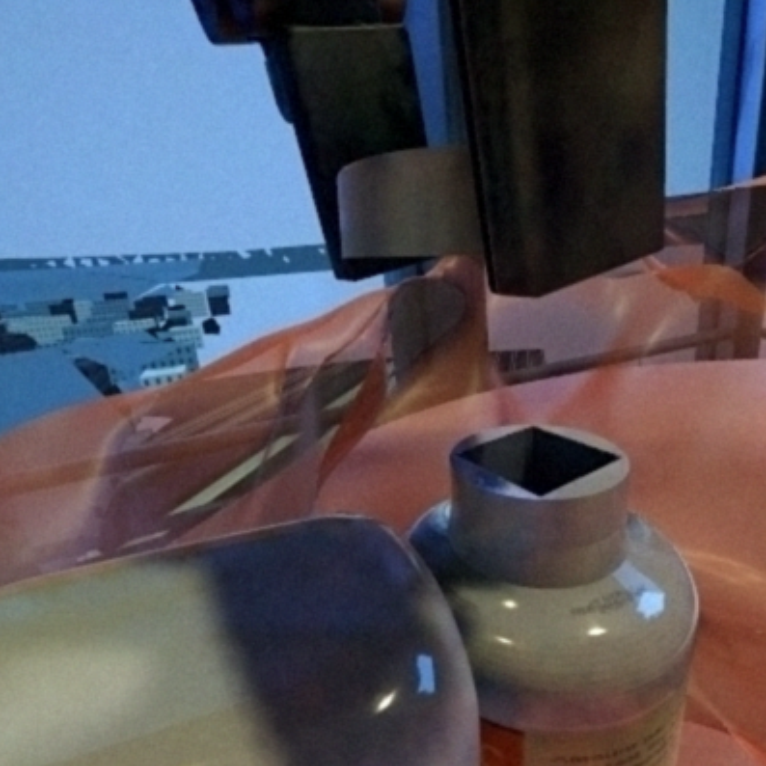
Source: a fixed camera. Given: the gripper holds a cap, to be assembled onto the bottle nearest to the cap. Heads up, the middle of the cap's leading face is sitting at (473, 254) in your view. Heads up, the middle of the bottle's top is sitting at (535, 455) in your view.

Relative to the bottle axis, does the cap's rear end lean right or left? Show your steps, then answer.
Bottom at (473, 254)
10 mm back along its center line: (474, 182)
If it were straight, that would be at (471, 182)
The difference has a component of 2.8 px right
At about 6.91 px/mm, that's 2.8 / 6.91 = 0.4 mm
Its rear end leans asin(0.4 / 10) = 2° that way, so its bottom points left
Answer: right
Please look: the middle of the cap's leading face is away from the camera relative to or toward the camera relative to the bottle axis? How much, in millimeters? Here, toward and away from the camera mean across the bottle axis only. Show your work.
Bottom at (473, 254), bottle at (535, 455)
Gap along the axis ≈ 35.2 mm
Pushed straight on, it lands at (479, 464)
Its miss has a component of 9.9 px toward the camera
Scale that way ≈ 2.42 px/mm
Offset = 9.9 / 2.42 = 4.1 mm
Answer: toward, 4.1 mm
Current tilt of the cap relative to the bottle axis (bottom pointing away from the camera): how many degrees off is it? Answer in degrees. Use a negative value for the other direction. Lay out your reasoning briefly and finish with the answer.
If it were straight, the cap would be seen about 89° from end-on
It's seen about 90° from end-on
Its rear end leans 90 - 89 = 1° away from the camera, so its bottom points toward the camera
Answer: -1
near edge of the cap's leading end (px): (461, 255)
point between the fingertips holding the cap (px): (463, 278)
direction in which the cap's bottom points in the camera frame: [0.02, 0.95, 0.30]
